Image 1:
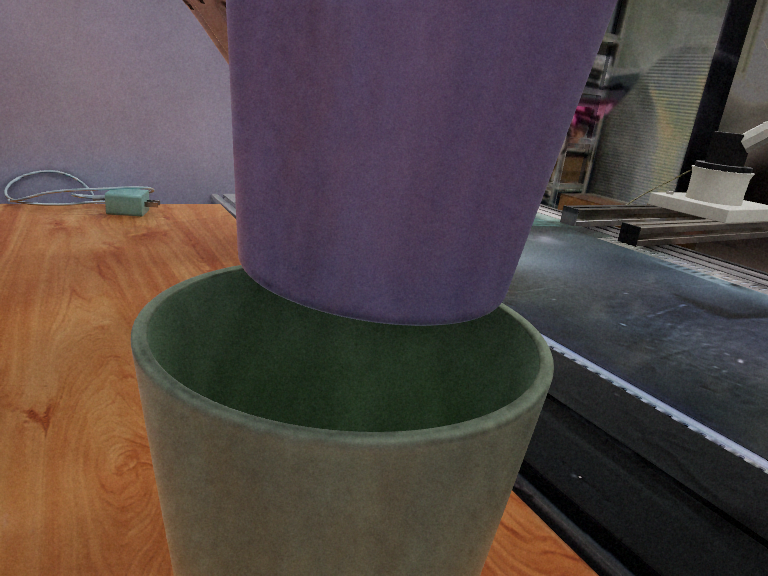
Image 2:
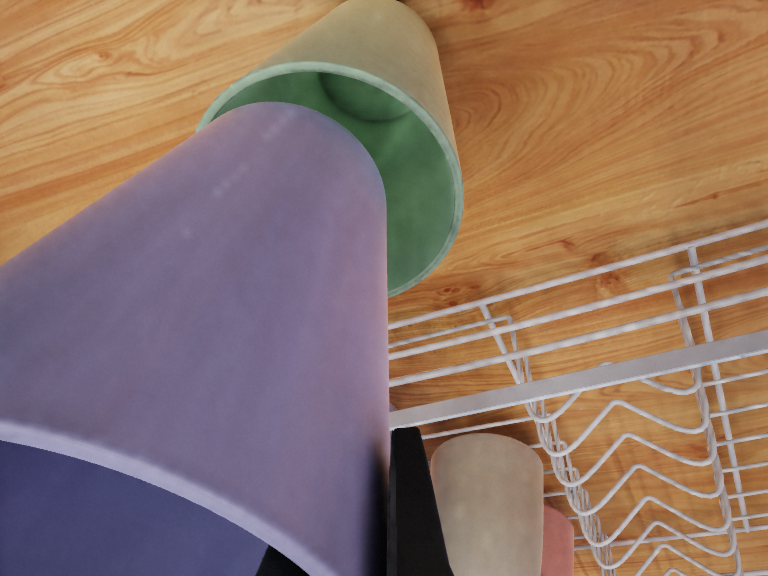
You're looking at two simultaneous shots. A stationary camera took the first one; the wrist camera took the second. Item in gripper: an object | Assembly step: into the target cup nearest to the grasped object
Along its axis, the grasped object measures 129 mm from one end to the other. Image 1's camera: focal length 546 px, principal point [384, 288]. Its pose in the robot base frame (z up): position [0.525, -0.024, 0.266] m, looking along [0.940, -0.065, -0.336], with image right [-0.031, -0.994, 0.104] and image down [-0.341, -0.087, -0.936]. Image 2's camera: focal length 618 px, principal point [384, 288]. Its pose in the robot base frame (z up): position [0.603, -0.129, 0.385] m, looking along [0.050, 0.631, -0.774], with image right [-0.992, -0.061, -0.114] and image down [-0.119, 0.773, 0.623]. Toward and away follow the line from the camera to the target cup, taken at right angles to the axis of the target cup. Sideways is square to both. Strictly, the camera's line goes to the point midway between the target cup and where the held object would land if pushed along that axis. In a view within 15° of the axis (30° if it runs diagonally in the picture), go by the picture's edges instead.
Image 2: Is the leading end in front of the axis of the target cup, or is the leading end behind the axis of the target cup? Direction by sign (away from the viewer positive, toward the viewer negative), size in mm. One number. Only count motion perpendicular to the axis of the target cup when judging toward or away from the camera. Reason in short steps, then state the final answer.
Image 2: leading end at [287, 198], target cup at [324, 200]
Image 1: leading end at [372, 273], target cup at [349, 320]
Let g be the gap along the axis, d the offset away from image 2's camera, and s the offset to the right in image 2
s ≈ -10.8 mm
In image 2 it looks 3.3 mm out along the axis: 0.54 g + 0.84 d + 0.04 s = 3.3
In image 1 it looks 11.3 mm out along the axis: 0.92 g + 0.13 d - 0.37 s = 11.3
Solving: g = 8.0 mm, d = -0.7 mm
Answer: -0.7

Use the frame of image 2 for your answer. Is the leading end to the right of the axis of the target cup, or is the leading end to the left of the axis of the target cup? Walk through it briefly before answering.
Leading end at [287, 198], target cup at [324, 200]
Gap along the axis ≈ 8.0 mm
Pushed straight in, it lands at [293, 185]
Its miss has a component of 34.6 px to the left
Scale that way ≈ 3.21 px/mm
Offset = 34.6 / 3.21 = 10.8 mm
Answer: left

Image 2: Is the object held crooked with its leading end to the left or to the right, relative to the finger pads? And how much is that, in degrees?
right, 3°

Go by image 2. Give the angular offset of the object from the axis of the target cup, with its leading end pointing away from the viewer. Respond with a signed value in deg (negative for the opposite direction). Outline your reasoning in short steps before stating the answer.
If it were straight, the object would be seen about 34° from end-on
It's seen about 31° from end-on
Its tail end leans 34 - 31 = 3° toward the viewer, so its leading end points away from the viewer
Answer: +3
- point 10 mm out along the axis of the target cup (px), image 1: [353, 277]
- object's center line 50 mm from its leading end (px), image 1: [410, 40]
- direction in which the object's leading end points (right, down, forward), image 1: [-0.16, 0.93, 0.34]
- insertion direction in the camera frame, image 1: [-0.10, 0.94, 0.34]
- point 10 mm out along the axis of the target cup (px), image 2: [317, 217]
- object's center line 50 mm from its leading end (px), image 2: [239, 295]
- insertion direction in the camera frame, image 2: [0.11, -0.62, 0.77]
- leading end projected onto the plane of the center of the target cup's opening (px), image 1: [369, 305]
